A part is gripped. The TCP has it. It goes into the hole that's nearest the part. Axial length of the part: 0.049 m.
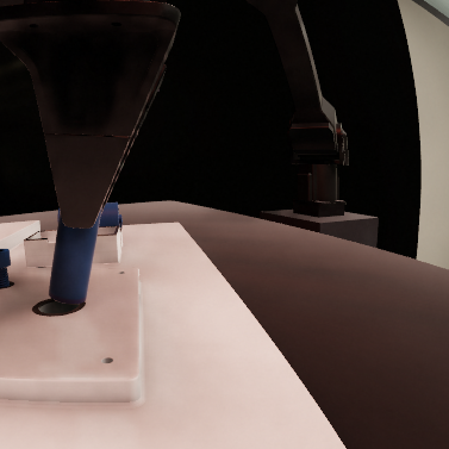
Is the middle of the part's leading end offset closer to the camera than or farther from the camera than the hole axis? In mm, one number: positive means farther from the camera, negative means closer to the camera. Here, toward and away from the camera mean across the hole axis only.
2.7
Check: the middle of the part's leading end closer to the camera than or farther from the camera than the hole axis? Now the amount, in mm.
2.7 mm farther
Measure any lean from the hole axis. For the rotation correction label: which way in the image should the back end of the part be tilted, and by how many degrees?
Left, 14°
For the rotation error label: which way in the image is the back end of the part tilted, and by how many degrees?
Right, 14°
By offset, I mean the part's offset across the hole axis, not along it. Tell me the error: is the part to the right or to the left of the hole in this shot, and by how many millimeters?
To the right, 3.9 millimeters
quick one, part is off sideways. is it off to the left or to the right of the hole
to the right
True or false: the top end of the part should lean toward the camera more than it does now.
False
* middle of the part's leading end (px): (67, 296)
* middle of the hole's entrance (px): (58, 305)
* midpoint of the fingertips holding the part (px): (84, 223)
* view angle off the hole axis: 70°
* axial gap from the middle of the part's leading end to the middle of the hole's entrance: 2.5 mm
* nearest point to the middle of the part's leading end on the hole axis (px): (58, 300)
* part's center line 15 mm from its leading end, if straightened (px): (63, 262)
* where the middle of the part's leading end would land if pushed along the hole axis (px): (67, 302)
